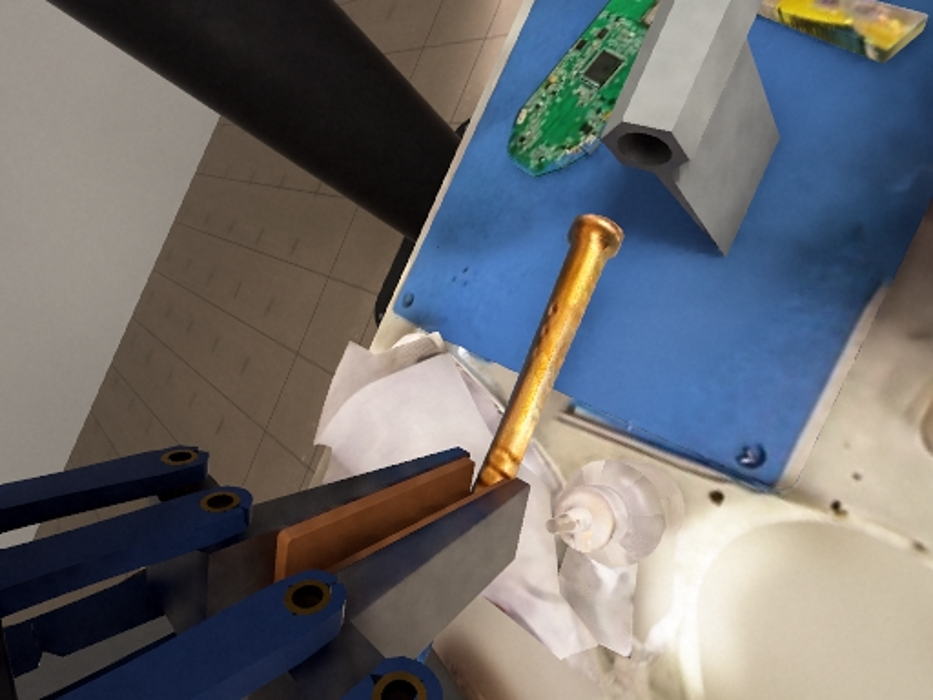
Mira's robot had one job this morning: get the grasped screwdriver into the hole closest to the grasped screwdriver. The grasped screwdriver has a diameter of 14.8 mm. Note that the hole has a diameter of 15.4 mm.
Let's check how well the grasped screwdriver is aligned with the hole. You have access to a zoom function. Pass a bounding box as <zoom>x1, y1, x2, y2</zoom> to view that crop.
<zoom>470, 110, 800, 440</zoom>
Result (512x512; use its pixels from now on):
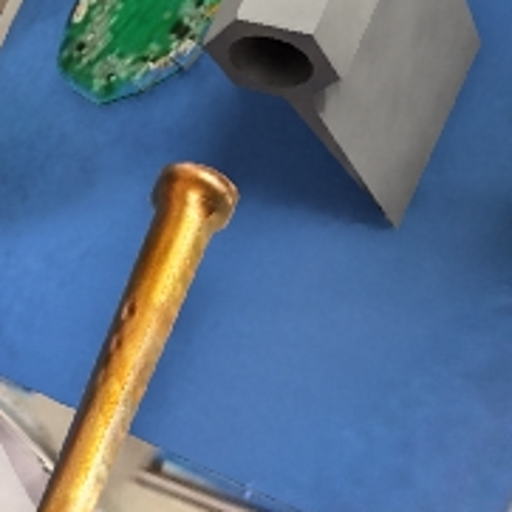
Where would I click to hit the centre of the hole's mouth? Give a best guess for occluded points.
(269, 62)
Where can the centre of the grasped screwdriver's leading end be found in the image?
(200, 178)
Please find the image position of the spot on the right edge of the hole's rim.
(312, 76)
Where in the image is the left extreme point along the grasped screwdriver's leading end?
(161, 165)
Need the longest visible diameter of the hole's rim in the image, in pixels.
87
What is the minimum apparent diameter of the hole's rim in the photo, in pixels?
46
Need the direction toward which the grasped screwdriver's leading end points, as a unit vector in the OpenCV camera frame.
[0.39, -0.92, 0.09]
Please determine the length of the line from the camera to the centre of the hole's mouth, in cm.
14.6 cm
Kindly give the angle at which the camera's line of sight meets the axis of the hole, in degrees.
61
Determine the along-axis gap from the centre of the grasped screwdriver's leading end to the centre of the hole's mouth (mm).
24
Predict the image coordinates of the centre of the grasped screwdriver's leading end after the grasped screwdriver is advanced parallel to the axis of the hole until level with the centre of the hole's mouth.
(254, 57)
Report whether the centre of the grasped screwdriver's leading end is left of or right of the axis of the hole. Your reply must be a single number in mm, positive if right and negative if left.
-3
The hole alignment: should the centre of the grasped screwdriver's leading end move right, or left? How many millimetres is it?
3 mm right
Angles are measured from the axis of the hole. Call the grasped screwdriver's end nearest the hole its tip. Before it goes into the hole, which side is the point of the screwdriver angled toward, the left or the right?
It's angled toward the left.
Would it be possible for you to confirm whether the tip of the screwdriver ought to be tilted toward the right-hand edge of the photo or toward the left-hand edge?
It ought to be tilted toward the right-hand edge.
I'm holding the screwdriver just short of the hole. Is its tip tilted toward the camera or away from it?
Away from the camera.
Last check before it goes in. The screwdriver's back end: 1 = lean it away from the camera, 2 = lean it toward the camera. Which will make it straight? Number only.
1
